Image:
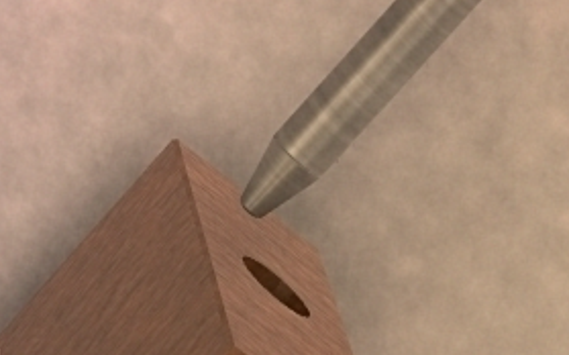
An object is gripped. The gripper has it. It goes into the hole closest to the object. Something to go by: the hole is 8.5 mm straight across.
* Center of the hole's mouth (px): (276, 286)
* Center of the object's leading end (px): (248, 210)
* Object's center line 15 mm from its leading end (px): (354, 93)
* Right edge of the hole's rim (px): (309, 316)
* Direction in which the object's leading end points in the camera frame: [-0.67, 0.73, 0.17]
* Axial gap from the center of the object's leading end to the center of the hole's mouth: 4.0 mm
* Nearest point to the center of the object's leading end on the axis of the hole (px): (304, 255)
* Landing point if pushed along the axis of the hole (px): (220, 241)
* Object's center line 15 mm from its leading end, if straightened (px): (354, 92)

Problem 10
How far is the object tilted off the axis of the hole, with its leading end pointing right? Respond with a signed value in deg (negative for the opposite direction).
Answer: -0.3

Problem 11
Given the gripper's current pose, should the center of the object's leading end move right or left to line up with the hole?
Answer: Right

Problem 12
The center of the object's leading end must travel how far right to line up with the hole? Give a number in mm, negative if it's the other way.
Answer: +6.7

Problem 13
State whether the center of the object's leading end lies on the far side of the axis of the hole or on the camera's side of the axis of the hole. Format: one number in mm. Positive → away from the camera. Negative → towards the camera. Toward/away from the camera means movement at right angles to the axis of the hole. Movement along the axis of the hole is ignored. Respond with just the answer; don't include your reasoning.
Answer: -1.7
